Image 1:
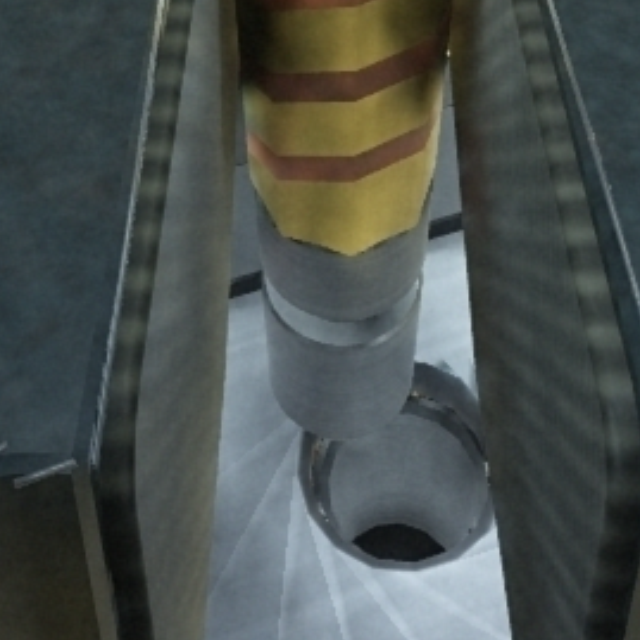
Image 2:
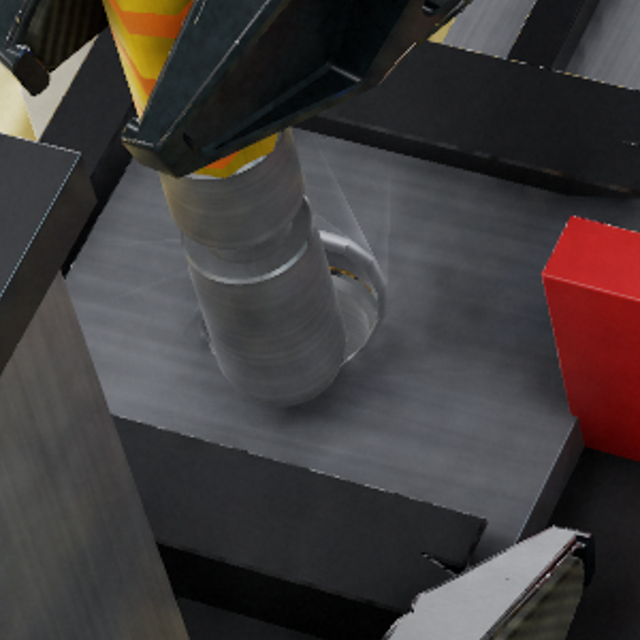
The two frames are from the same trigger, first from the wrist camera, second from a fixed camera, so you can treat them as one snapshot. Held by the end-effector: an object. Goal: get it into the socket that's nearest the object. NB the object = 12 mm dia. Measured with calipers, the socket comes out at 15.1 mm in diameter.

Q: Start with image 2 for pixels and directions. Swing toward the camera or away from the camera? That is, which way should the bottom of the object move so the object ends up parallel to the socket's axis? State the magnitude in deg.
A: away, 1°
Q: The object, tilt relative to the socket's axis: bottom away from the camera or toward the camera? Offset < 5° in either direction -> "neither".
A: neither
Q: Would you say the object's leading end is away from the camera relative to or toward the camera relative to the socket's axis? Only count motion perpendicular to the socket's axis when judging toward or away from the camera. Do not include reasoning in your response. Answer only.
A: toward
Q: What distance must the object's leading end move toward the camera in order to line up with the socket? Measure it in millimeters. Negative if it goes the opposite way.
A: -7.5
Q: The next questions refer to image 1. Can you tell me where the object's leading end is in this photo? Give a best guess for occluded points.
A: (340, 382)
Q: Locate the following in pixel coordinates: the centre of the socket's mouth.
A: (401, 461)
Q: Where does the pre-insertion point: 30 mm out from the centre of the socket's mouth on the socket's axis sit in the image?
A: (412, 297)
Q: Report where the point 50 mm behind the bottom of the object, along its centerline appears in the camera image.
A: (344, 36)
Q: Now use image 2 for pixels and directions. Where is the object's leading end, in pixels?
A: (287, 363)
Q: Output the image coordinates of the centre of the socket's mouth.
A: (294, 305)
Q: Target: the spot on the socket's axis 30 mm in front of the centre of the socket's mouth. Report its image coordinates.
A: (236, 102)
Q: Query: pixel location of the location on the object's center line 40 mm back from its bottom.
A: (204, 84)
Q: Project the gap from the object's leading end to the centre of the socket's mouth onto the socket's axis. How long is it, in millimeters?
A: 1.7 mm
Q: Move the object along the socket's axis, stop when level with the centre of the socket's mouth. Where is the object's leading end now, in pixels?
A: (290, 374)
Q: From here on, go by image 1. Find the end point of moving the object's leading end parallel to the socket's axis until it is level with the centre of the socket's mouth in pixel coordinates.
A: (340, 390)
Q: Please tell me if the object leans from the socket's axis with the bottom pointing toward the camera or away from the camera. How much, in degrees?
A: 0°
